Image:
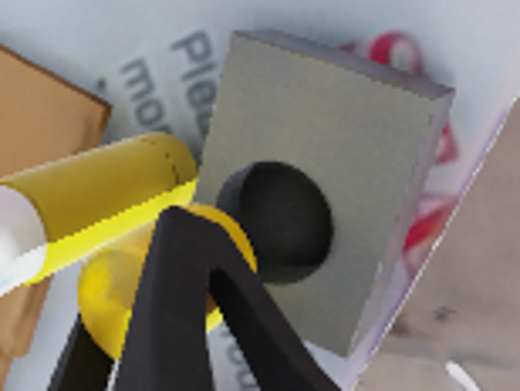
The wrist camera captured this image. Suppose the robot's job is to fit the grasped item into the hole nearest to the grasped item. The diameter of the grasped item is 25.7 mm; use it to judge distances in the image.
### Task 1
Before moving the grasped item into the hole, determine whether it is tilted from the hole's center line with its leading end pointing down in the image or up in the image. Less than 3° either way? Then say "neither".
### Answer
neither

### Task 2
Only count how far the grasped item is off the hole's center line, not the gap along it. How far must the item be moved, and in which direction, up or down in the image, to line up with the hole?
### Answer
2.5 mm up

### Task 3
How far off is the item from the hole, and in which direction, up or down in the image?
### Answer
2.5 mm down

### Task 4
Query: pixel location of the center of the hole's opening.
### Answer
(272, 224)

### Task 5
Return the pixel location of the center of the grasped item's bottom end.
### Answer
(201, 260)

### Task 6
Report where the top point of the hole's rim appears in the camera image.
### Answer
(273, 160)

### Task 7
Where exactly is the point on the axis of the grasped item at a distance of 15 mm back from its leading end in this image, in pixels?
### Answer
(166, 284)

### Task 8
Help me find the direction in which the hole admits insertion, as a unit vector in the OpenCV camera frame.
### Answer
[0.44, -0.35, 0.83]

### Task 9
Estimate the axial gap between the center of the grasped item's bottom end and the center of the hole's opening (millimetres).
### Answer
25.1
